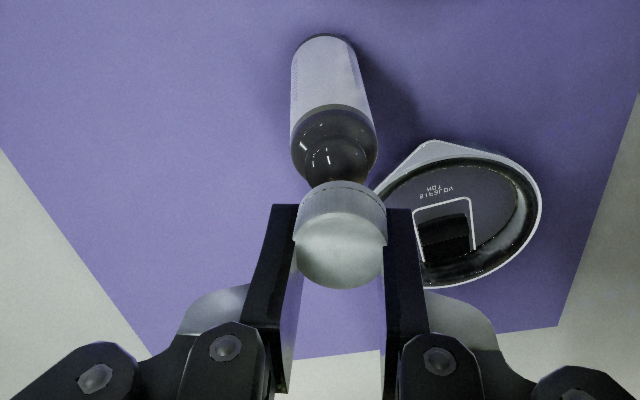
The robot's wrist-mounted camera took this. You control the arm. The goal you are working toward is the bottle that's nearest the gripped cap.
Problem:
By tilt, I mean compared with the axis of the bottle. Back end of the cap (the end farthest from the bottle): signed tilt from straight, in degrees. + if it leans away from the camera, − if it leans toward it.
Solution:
-10°
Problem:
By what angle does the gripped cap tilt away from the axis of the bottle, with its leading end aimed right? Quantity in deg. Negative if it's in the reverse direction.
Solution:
+6
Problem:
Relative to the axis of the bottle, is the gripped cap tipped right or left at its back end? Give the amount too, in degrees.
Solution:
left, 6 degrees
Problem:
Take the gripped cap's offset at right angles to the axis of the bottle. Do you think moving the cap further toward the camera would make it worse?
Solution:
No
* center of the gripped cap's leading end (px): [341, 219]
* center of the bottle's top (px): [336, 172]
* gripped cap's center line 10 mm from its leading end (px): [340, 244]
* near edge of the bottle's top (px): [333, 146]
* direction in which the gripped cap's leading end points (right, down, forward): [0.08, -0.51, 0.86]
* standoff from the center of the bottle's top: 13 mm
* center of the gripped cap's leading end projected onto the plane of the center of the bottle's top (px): [337, 186]
